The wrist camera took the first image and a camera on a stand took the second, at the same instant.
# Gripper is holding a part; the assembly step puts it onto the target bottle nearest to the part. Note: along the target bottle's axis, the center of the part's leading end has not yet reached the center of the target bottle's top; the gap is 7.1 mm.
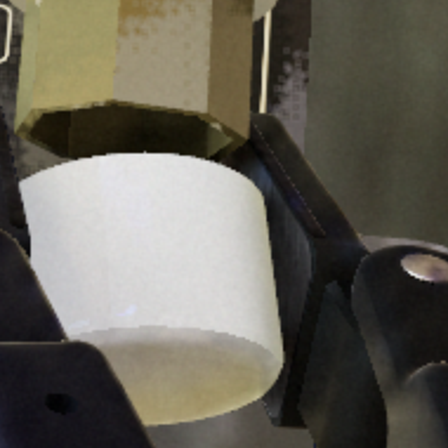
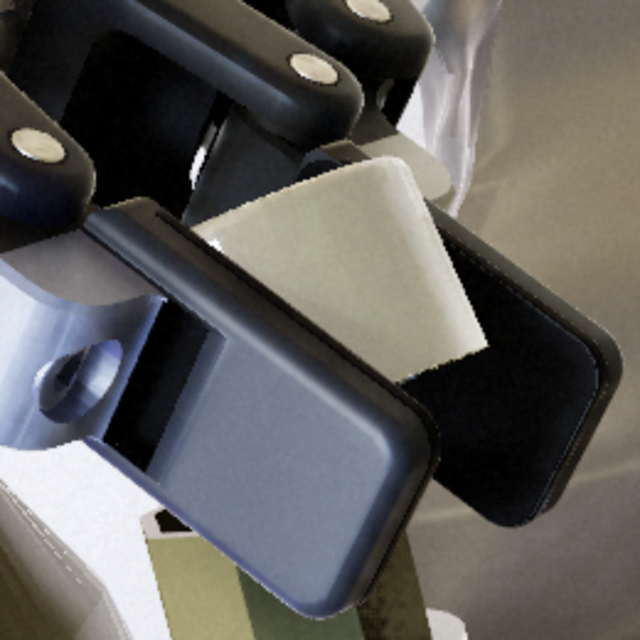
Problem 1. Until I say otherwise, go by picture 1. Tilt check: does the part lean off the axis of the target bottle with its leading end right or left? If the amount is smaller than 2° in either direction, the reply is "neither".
Left
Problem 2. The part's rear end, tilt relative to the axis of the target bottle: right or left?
Right
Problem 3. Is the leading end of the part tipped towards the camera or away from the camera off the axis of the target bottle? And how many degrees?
Away, 13°
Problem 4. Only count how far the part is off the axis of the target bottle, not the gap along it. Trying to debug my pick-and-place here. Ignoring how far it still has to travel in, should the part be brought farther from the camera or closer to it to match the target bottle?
Closer
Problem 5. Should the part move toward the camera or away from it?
toward
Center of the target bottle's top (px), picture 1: (128, 136)
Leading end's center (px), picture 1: (125, 219)
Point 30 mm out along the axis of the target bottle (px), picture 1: (110, 413)
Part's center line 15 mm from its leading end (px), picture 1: (136, 342)
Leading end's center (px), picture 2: (336, 409)
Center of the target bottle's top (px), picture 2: (263, 494)
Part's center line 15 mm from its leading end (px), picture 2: (274, 261)
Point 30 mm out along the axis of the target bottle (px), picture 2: (185, 190)
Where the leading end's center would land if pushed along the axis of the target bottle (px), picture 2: (354, 480)
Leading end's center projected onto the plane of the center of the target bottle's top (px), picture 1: (129, 160)
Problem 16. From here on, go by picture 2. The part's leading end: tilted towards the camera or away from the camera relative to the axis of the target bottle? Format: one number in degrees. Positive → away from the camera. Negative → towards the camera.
-13
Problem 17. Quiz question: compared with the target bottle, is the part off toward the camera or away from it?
Toward it
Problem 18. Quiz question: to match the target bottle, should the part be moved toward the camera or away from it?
Away from it
